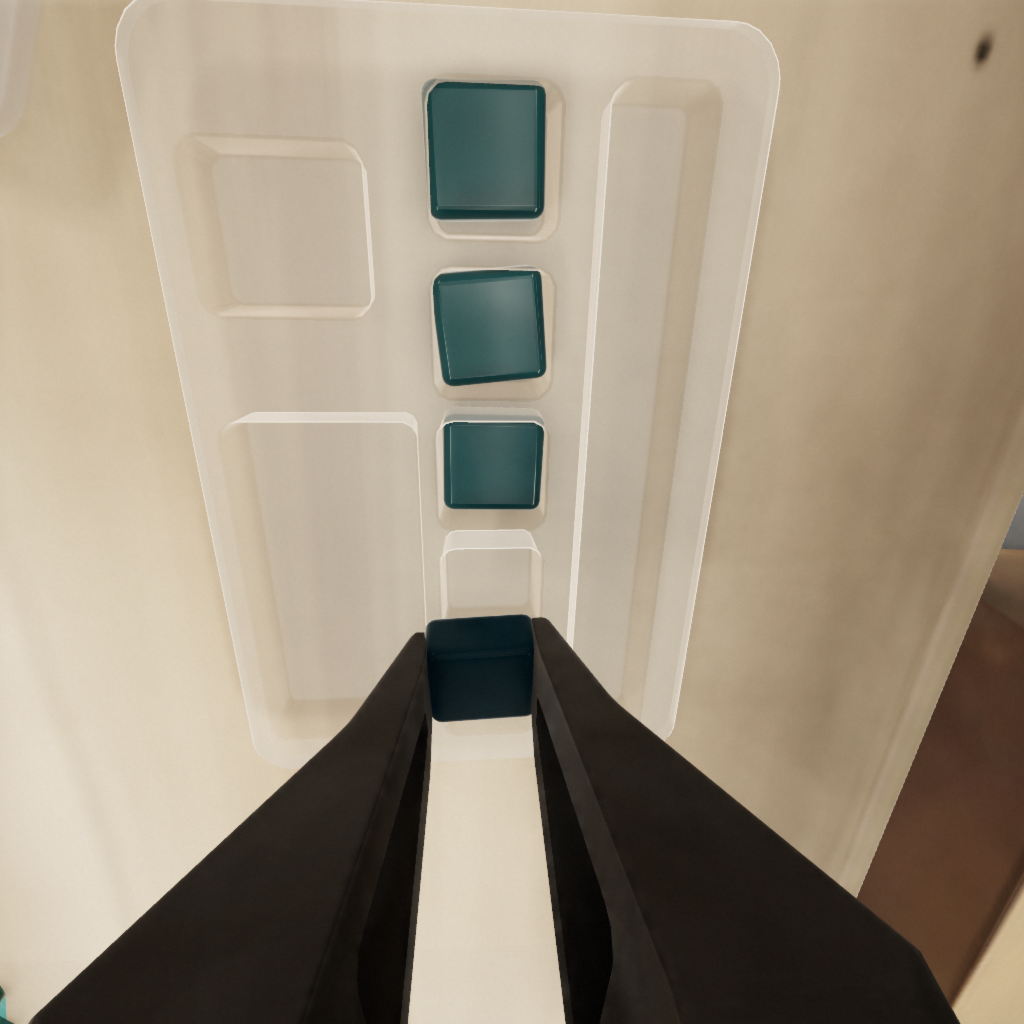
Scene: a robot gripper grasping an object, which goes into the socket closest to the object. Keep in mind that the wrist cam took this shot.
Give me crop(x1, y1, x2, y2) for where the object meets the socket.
crop(350, 500, 590, 740)
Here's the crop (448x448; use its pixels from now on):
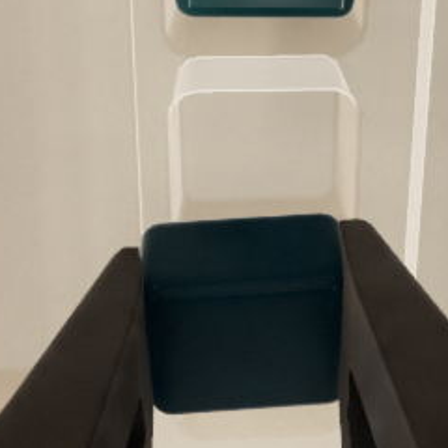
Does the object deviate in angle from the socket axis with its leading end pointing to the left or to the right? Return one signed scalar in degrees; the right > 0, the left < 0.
1
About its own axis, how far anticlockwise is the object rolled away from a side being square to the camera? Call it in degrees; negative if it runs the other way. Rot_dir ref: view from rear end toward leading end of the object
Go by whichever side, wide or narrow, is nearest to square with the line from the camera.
0
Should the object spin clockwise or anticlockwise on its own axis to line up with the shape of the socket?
Clockwise
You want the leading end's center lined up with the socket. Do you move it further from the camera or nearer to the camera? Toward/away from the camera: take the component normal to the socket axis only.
Nearer
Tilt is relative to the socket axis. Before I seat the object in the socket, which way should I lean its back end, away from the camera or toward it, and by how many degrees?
Toward the camera, by 11 degrees.
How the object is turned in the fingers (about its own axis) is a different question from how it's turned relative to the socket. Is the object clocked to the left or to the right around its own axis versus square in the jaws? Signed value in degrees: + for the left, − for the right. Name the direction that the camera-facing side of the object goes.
1
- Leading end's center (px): (244, 278)
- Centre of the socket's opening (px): (263, 180)
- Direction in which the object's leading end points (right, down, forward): [-0.08, -0.57, 0.82]
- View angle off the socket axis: 32°
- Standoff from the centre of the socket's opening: 15.0 mm
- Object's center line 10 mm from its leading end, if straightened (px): (247, 340)
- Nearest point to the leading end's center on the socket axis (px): (271, 255)
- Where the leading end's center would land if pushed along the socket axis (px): (240, 201)
